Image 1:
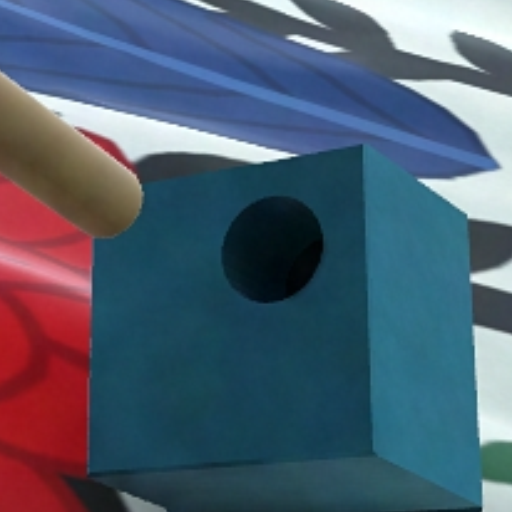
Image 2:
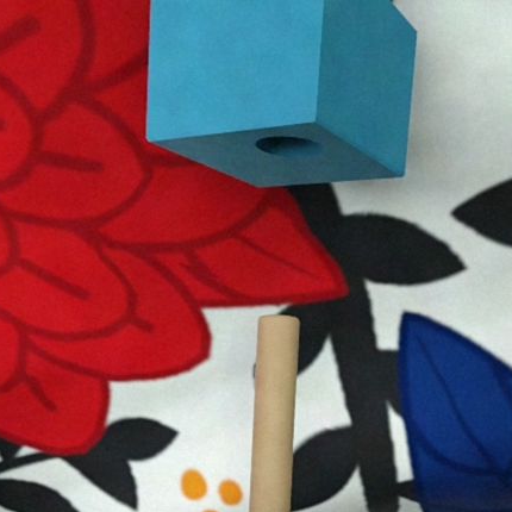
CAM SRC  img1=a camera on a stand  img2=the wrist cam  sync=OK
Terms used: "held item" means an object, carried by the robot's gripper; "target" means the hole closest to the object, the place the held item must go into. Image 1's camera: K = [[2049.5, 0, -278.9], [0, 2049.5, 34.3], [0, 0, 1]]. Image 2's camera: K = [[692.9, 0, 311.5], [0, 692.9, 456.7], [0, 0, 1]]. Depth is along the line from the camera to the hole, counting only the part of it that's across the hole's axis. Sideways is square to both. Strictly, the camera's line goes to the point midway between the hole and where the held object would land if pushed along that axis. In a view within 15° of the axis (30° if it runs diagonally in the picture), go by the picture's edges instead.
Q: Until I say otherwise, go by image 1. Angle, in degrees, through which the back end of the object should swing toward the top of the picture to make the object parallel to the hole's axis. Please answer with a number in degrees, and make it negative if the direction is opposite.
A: -4
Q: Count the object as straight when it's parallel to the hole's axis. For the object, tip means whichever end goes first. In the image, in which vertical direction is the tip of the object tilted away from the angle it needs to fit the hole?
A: Down
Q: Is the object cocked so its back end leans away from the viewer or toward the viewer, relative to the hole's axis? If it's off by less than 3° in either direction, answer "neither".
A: neither
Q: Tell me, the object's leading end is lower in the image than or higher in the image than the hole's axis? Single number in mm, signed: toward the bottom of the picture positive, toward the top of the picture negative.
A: 4.4
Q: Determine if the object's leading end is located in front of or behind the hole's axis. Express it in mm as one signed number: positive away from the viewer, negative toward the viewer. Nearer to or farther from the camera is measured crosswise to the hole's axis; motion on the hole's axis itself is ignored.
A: 0.1
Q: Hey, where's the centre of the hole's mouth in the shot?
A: (271, 248)
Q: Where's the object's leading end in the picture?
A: (111, 204)
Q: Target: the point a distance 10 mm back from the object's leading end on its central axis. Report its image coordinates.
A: (61, 168)
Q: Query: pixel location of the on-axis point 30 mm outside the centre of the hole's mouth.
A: (126, 163)
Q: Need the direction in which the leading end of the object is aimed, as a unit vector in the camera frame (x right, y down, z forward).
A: [0.62, 0.41, 0.67]
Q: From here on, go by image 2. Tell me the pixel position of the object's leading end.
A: (278, 317)
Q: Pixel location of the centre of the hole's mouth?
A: (290, 147)
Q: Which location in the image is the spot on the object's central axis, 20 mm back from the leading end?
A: (273, 424)
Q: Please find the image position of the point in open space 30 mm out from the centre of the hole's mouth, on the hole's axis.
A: (279, 323)
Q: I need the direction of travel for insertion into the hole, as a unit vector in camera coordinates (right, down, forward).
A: [0.07, -0.99, -0.15]
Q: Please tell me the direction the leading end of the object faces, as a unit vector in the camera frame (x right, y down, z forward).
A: [0.05, -1.00, -0.08]
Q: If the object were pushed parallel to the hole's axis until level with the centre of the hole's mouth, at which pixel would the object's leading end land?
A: (289, 154)
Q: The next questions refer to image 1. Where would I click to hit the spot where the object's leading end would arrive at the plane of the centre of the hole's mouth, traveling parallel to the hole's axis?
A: (250, 282)
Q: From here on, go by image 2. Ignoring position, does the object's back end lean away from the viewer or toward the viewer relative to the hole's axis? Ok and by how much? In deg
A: 4° toward
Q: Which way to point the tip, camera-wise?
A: Toward the camera.
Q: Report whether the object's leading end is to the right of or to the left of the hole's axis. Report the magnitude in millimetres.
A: 0.2 mm left
